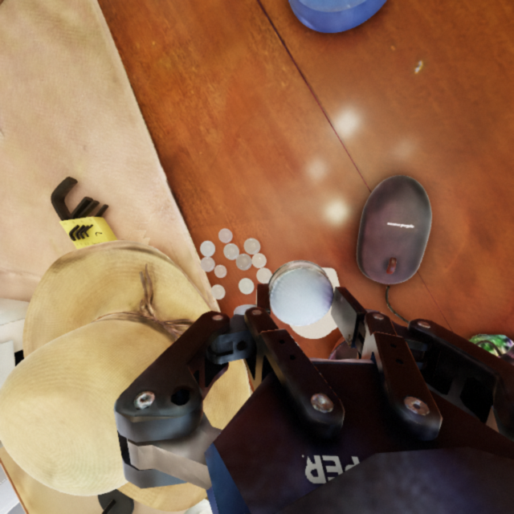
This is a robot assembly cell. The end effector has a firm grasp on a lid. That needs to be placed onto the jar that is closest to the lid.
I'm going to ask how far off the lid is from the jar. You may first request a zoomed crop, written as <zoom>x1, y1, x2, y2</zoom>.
<zoom>210, 190, 380, 360</zoom>
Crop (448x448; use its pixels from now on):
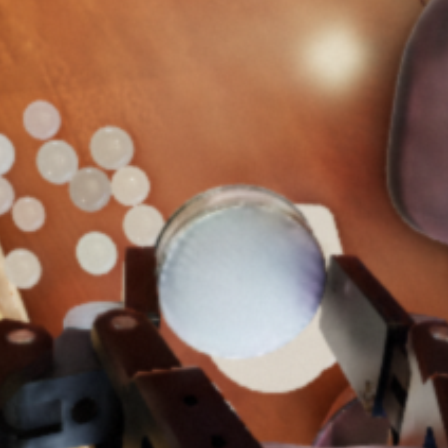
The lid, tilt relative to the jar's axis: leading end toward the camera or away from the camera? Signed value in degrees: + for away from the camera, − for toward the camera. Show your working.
Leading end at [233, 264]
10 mm back along its center line: [240, 282]
If it were straight, that would be at [229, 274]
The difference has a component of 5.2 px away from the camera
At about 3.94 px/mm, that's 5.2 / 3.94 = 1.3 mm
Its rear end leans asin(1.3 / 10) = 7° that way, so its leading end points toward the camera
So: -7
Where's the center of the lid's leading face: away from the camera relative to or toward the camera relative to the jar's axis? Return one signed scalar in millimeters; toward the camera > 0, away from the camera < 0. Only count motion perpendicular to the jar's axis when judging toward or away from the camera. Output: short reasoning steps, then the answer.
Leading end at [233, 264], jar at [267, 327]
Gap along the axis ≈ 13.6 mm
Pushed straight on, it lands at [238, 252]
Its miss has a component of 64.1 px toward the camera
Scale that way ≈ 3.45 px/mm
Offset = 64.1 / 3.45 = 18.6 mm
So: +18.6
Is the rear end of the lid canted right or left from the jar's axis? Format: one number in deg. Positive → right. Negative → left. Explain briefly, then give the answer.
Leading end at [233, 264]
10 mm back along its center line: [240, 282]
If it were straight, that would be at [229, 274]
The difference has a component of 12.6 px right
At about 4.14 px/mm, that's 12.6 / 4.14 = 3.0 mm
Its rear end leans asin(3.0 / 10) = 17° that way, so its leading end points left
So: +17
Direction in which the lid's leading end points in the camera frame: [-0.02, -0.31, 0.95]
